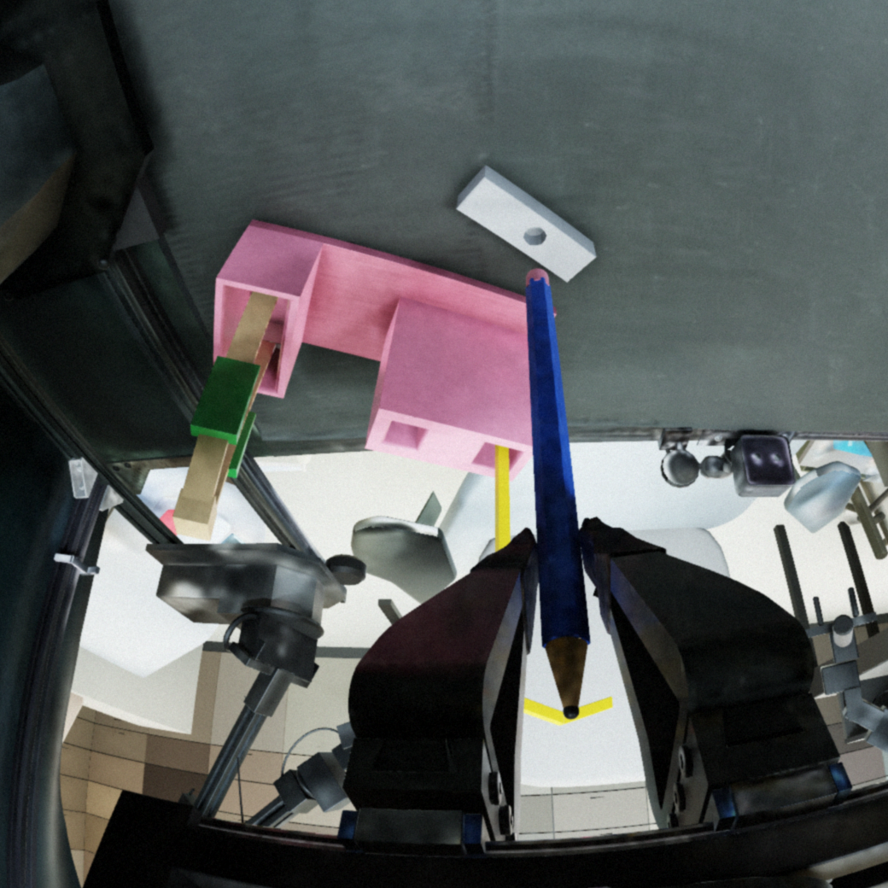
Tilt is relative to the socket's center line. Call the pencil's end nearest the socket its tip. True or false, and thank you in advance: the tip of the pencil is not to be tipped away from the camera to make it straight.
True
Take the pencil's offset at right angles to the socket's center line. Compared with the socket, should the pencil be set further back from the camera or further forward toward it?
Further forward
